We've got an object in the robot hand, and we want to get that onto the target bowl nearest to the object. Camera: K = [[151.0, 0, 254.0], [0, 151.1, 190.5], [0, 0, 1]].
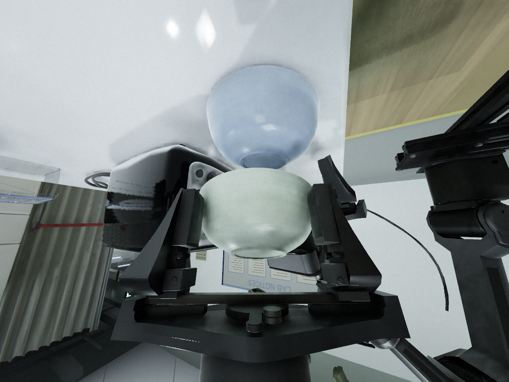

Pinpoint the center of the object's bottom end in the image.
(257, 203)

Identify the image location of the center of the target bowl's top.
(263, 163)

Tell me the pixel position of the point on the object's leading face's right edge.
(313, 202)

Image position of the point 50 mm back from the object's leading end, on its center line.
(257, 248)

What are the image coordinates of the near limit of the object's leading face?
(254, 166)

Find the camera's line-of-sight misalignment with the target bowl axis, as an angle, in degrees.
67 degrees

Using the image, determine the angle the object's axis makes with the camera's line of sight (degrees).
62 degrees

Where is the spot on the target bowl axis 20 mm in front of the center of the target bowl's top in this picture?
(263, 180)

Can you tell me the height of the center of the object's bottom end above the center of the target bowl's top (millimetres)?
44.9 mm

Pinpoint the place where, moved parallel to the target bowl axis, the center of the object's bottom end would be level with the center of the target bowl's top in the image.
(256, 168)

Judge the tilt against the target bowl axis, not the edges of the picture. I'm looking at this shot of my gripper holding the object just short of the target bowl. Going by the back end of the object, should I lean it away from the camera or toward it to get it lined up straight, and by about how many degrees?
Away from the camera, 19°

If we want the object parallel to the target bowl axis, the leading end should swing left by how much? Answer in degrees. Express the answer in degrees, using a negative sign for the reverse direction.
-1

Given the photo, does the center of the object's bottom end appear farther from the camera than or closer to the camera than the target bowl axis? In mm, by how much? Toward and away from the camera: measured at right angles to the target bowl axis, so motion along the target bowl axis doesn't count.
Can't tell exactly from this view: somewhere between 6.0 mm farther and 19.0 mm farther. I'd look again from closer, or from another side.
